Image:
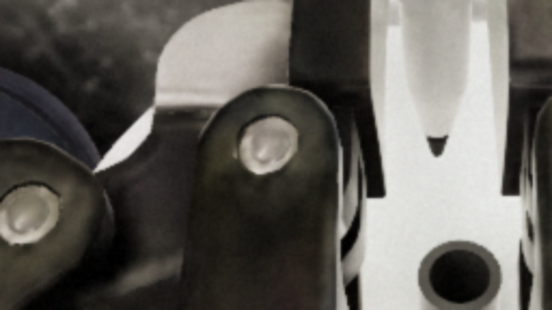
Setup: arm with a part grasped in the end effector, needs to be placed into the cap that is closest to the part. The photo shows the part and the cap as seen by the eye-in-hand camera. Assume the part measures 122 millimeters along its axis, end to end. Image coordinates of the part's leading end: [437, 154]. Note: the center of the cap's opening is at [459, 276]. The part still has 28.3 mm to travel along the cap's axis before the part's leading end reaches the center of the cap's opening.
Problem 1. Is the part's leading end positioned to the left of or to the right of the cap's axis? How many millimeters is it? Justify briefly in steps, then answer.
Leading end at [437, 154], cap at [459, 276]
Gap along the axis ≈ 28.3 mm
Pushed straight in, it lands at [436, 264]
Its miss has a component of 23.2 px to the left
Scale that way ≈ 6.53 px/mm
Offset = 23.2 / 6.53 = 3.6 mm
Answer: 3.6 mm left
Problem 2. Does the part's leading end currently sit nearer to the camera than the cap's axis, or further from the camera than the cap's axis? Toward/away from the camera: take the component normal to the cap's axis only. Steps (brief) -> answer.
Leading end at [437, 154], cap at [459, 276]
Gap along the axis ≈ 28.3 mm
Pushed straight in, it lands at [436, 264]
Its miss has a component of 11.0 px further from the camera
Scale that way ≈ 5.7 px/mm
Offset = 11.0 / 5.7 = 1.9 mm
Answer: further
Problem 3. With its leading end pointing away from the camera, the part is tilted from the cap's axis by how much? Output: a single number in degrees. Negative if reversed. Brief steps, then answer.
If it were straight, the part would be seen about 37° from end-on
It's seen about 36° from end-on
Its tail end leans 37 - 36 = 1° nearer to the camera, so its leading end points further from the camera
Answer: 1
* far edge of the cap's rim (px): [460, 249]
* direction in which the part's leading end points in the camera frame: [-0.02, 0.68, 0.74]
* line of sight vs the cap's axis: 31°
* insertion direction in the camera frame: [-0.03, 0.69, 0.72]
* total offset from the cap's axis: 4.0 mm
